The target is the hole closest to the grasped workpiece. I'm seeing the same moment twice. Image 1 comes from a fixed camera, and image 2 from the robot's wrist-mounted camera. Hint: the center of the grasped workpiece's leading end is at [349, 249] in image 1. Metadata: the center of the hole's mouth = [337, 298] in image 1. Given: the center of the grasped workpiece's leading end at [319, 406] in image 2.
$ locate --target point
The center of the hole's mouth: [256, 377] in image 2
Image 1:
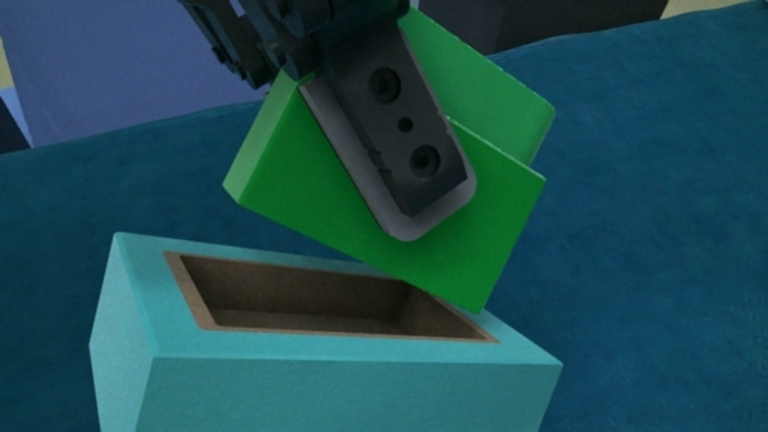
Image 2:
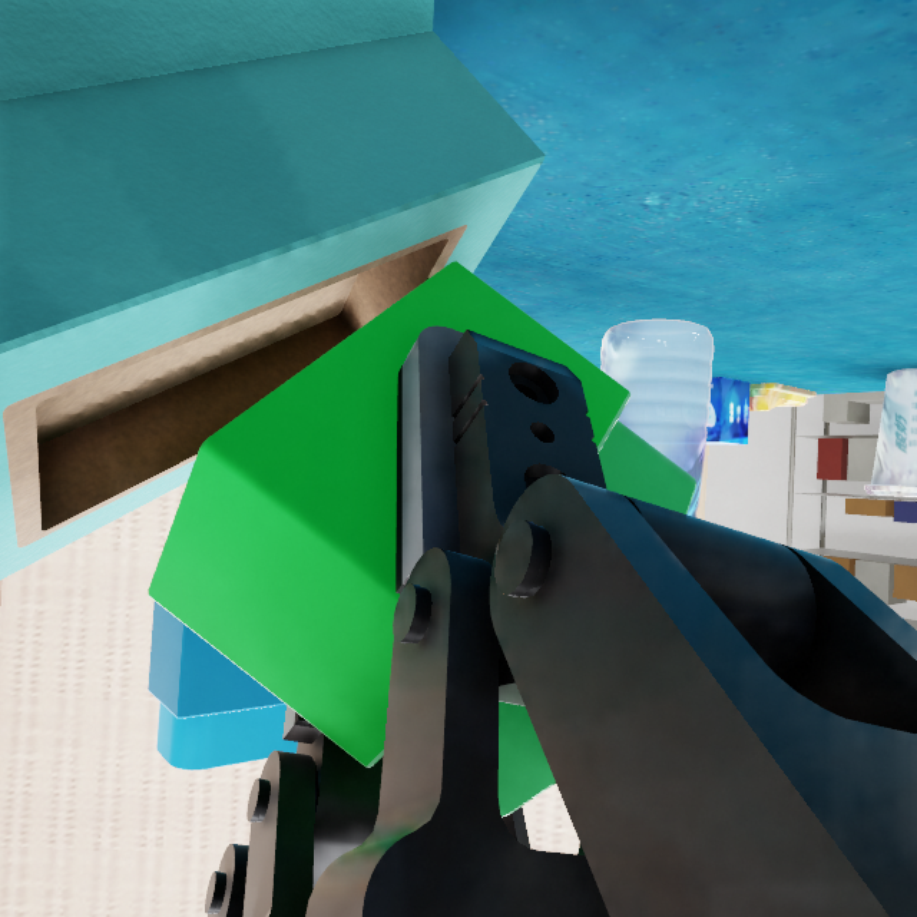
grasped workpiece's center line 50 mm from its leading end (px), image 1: [444, 61]
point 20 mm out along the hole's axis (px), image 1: [362, 216]
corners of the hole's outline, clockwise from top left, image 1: [178, 254], [411, 281], [488, 339], [216, 326]
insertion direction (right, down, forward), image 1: [-0.29, 0.94, 0.17]
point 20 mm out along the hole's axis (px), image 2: [338, 480]
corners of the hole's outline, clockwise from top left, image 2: [35, 403], [450, 236], [379, 362], [41, 532]
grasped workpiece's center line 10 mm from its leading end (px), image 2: [374, 449]
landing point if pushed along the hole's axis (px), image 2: [275, 352]
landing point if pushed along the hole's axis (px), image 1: [337, 290]
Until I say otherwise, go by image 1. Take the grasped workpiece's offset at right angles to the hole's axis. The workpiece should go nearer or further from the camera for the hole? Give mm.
Nearer, 5.3 mm.
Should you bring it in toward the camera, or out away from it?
In toward the camera
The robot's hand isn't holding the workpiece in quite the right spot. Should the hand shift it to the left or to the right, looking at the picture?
It should shift it to the right.
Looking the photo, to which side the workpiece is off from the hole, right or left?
Left
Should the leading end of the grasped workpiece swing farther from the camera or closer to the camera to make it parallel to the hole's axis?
farther
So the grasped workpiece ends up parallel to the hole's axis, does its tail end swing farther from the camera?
no
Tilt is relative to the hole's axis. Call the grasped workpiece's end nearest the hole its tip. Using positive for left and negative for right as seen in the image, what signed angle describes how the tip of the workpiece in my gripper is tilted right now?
9.8°
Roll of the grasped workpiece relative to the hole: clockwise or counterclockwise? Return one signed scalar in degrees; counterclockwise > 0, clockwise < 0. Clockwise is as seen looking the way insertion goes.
-11.1
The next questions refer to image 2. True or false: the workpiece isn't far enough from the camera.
True
